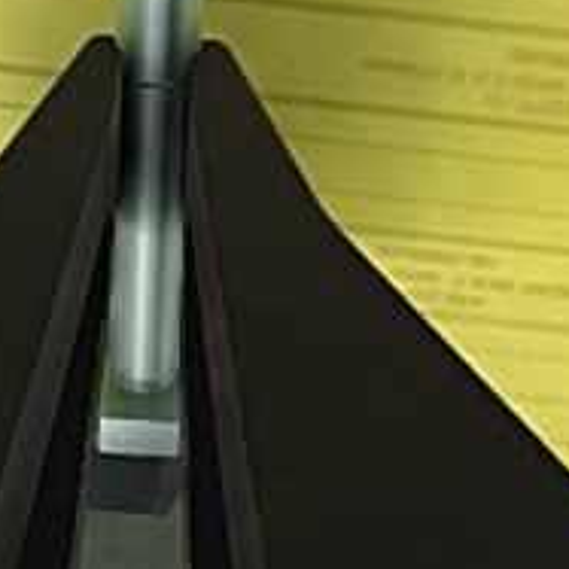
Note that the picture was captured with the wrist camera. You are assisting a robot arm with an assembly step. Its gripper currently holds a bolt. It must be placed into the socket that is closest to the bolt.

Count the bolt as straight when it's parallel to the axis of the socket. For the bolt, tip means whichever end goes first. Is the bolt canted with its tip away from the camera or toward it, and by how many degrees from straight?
Tip toward the camera, 4.6°
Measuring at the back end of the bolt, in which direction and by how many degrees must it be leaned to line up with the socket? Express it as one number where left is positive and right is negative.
-3.4°
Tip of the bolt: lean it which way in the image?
Left
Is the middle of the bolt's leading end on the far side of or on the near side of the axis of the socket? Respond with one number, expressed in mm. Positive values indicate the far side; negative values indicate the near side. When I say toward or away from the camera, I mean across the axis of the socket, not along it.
0.3
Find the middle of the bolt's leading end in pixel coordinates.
(141, 402)
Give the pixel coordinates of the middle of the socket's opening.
(130, 445)
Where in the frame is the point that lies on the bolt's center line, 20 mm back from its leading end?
(148, 250)
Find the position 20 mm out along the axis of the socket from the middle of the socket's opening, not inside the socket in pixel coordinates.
(147, 314)
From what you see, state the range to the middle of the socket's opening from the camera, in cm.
14.4 cm
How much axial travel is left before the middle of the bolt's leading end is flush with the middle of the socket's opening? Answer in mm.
6.6 mm
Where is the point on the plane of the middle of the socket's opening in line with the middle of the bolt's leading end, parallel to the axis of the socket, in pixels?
(136, 443)
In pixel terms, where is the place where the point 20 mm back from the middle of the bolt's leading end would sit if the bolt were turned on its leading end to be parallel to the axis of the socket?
(159, 264)
